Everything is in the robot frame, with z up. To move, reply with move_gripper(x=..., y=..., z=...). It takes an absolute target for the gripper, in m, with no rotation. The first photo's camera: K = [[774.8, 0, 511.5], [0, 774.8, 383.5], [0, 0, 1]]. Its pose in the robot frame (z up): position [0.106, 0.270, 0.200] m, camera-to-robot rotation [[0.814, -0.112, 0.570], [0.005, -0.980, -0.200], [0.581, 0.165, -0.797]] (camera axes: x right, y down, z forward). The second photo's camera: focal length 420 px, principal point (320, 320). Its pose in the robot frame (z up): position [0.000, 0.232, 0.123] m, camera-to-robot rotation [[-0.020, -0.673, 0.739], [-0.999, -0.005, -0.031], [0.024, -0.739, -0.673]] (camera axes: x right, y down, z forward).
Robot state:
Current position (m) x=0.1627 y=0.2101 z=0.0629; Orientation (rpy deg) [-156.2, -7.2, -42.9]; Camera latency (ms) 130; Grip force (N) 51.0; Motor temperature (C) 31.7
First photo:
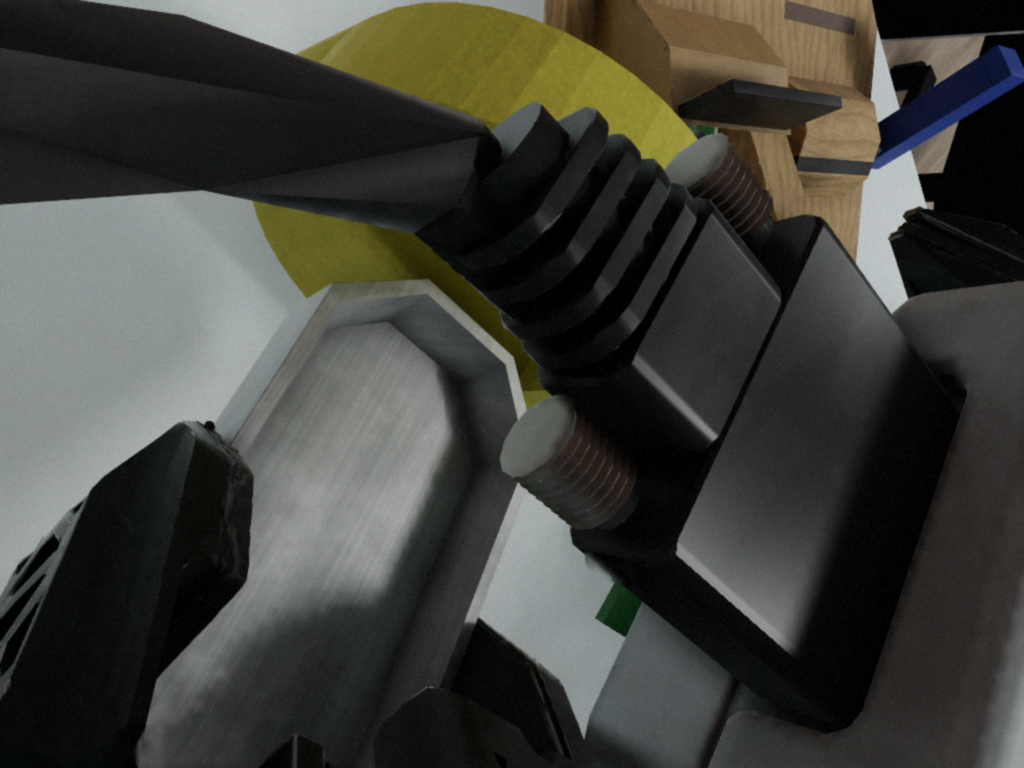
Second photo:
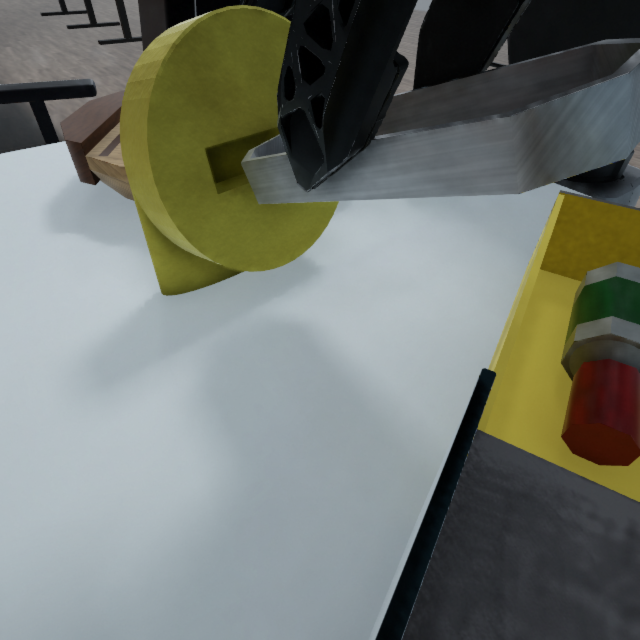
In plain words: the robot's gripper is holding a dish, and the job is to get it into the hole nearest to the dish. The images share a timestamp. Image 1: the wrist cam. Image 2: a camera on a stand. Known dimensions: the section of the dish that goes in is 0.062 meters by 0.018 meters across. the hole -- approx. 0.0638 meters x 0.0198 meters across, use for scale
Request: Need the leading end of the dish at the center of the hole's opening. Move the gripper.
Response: move_gripper(x=0.1662, y=0.2154, z=0.0636)
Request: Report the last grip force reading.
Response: 51.0 N
